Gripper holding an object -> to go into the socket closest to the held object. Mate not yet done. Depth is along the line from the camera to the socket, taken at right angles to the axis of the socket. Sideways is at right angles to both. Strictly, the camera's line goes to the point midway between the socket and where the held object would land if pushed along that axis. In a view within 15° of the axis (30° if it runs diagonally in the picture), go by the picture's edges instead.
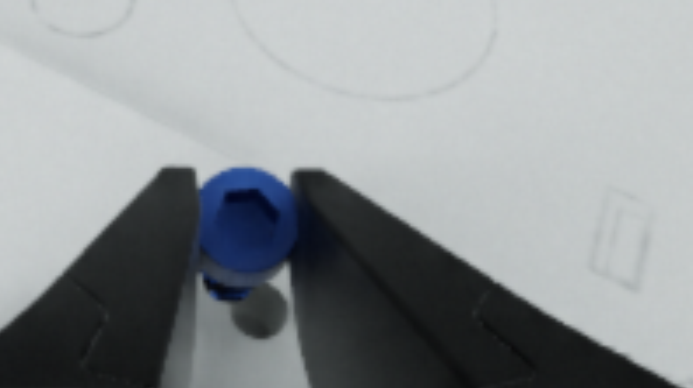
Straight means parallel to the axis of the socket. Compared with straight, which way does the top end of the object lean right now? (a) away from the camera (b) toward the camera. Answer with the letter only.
b

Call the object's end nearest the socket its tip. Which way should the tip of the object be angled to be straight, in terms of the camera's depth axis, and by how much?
Toward the camera, 11°

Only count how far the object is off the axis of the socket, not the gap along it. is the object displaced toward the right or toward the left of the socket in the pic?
toward the left

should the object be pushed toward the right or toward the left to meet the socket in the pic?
toward the right
